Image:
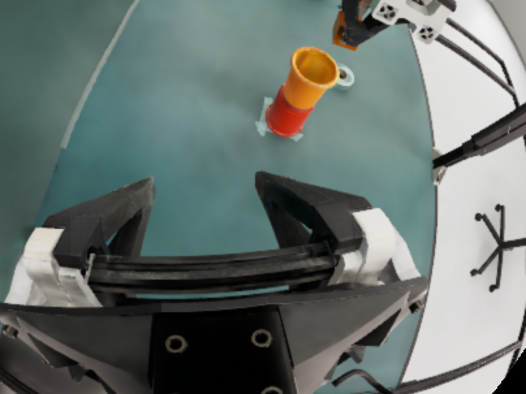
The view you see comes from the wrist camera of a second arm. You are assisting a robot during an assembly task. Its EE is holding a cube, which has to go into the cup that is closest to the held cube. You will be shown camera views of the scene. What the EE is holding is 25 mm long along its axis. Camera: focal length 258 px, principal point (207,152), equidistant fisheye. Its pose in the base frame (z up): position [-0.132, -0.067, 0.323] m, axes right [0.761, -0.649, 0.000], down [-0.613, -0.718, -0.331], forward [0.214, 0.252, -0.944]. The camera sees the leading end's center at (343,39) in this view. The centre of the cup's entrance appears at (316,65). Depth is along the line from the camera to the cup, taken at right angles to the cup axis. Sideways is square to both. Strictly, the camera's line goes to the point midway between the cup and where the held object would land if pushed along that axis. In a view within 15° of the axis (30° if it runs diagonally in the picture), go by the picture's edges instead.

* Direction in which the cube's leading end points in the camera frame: [0.08, 0.36, 0.93]
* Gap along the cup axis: 49.5 mm
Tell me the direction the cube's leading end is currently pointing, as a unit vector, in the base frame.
[0.03, -0.08, -1.00]
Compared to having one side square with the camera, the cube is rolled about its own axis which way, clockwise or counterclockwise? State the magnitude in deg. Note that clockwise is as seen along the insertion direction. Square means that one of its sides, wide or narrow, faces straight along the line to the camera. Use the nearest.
Counterclockwise, 17°
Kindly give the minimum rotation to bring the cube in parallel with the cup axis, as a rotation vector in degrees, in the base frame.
[4, 2, 0]
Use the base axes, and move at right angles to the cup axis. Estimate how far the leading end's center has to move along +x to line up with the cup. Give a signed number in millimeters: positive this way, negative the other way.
-7.2
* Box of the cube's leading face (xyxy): [332, 28, 355, 51]
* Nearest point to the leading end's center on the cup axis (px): (332,35)
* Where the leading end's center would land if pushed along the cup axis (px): (326,68)
